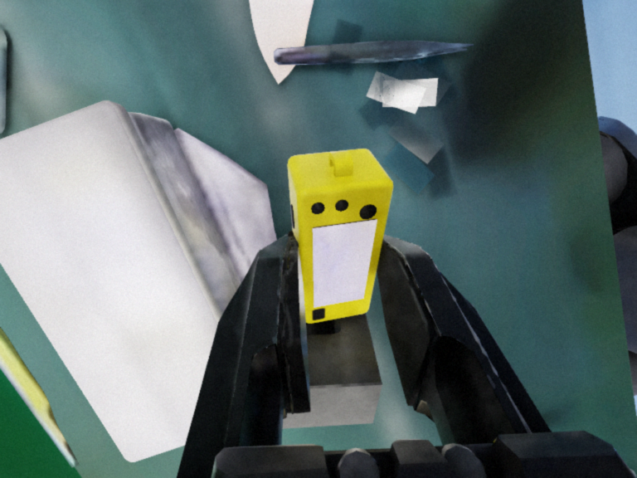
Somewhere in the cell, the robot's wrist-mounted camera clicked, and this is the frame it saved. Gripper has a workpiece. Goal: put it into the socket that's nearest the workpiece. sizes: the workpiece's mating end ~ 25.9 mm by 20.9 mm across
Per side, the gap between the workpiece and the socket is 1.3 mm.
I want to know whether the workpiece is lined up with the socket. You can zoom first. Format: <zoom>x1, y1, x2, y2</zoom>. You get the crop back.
<zoom>210, 80, 490, 360</zoom>
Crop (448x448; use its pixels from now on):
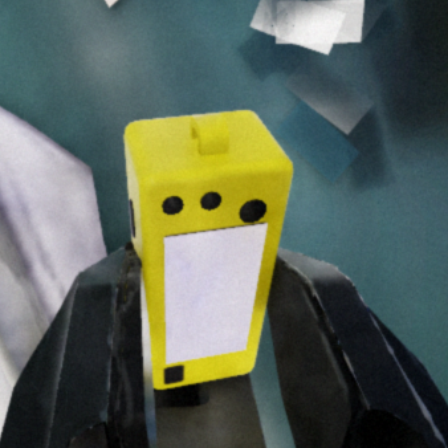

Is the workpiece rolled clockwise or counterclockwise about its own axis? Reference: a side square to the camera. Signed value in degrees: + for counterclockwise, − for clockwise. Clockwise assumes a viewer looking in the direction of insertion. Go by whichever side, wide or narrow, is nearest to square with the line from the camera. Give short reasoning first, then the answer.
Across its leading end, its midline runs from (145, 359) to (241, 342)
Square to the camera, that would run from (145, 347) to (243, 353)
So it's rolled about 16° counterclockwise
Answer: 16

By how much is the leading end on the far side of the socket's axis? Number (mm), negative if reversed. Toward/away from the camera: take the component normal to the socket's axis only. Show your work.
Leading end at (194, 350), socket at (152, 371)
Gap along the axis ≈ 8.4 mm
Pushed straight in, it lands at (193, 372)
Its miss has a component of 1.2 px towards the camera
Scale that way ≈ 2.94 px/mm
Offset = 1.2 / 2.94 = 0.4 mm
Answer: -0.4

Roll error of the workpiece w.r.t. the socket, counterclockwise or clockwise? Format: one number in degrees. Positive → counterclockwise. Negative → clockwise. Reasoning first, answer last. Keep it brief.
Across its leading end, its midline runs from (145, 359) to (241, 342)
Matched to the socket, that would run from (144, 353) to (242, 348)
So it's rolled about 9° counterclockwise
Answer: 9

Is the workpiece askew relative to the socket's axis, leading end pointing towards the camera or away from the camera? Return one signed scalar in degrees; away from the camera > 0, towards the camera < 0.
7

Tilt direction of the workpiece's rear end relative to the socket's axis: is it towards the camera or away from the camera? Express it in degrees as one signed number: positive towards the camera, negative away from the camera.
7

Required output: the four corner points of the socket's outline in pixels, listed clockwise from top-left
(102, 341), (200, 337), (210, 405), (95, 410)

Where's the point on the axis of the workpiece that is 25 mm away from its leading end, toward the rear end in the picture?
(197, 283)

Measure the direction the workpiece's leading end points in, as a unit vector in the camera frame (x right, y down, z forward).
[0.00, 0.73, 0.68]

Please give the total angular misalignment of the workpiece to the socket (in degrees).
7°
